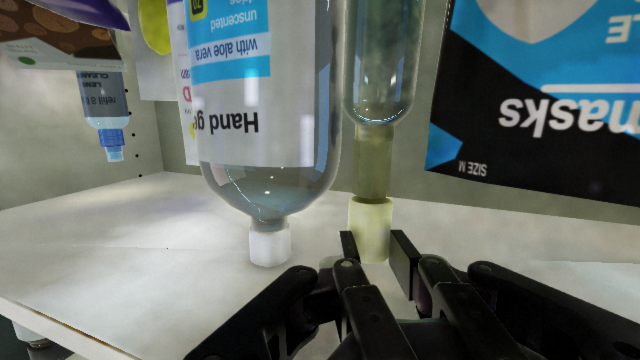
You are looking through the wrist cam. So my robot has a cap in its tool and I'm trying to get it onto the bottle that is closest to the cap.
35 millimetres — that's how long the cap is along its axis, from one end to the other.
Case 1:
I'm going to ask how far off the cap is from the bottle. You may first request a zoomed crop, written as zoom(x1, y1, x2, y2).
zoom(340, 160, 440, 260)
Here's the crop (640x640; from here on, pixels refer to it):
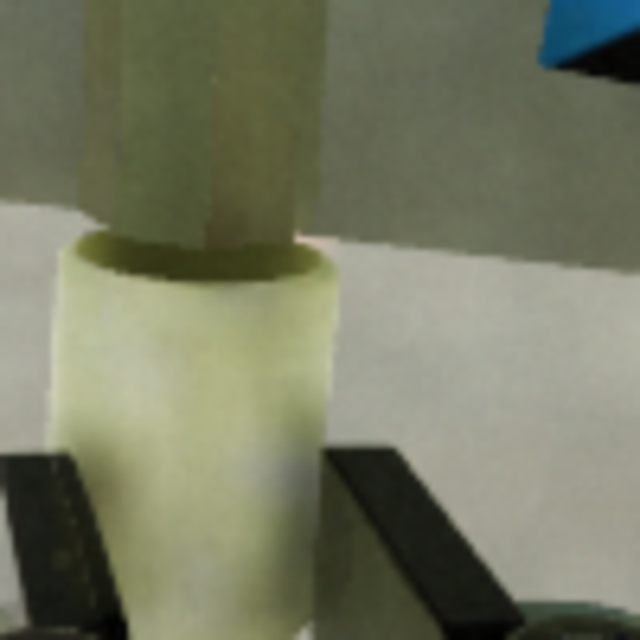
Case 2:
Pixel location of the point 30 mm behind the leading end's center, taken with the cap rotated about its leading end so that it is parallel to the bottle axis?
[183, 555]
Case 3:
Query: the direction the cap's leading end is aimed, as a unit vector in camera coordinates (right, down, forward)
[0.01, -0.98, -0.18]
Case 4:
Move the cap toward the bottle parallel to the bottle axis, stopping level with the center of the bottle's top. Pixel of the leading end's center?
[199, 214]
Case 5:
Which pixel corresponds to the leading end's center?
[197, 251]
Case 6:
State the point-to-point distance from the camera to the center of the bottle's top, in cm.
16.7 cm
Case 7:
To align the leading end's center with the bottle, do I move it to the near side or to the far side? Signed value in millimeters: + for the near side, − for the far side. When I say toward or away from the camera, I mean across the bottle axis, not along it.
-0.2
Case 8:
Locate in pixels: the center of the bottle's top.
[196, 213]
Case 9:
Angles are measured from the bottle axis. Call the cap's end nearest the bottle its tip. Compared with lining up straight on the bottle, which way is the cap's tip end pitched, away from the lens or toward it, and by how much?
Away from the lens, 4°
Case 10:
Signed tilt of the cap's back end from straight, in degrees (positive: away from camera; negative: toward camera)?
-4°
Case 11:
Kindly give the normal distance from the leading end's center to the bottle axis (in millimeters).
0.3 mm
